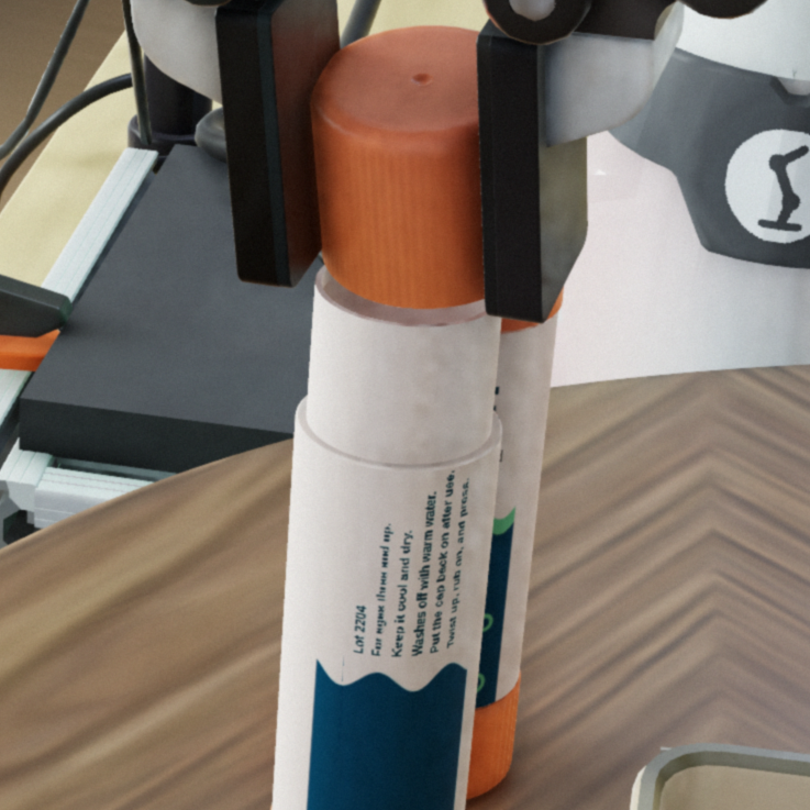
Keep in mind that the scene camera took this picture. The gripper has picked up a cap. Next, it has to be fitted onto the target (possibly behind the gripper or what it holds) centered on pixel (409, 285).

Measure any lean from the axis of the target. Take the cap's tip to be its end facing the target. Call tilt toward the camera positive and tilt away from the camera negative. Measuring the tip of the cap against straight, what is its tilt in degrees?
-12°

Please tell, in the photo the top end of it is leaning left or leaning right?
left

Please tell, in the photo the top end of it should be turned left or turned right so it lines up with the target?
right

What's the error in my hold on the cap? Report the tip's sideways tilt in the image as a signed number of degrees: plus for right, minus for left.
7°

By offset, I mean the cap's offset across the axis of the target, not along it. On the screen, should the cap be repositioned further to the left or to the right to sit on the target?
It should be repositioned further to the left.

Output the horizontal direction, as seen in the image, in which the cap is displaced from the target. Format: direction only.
right
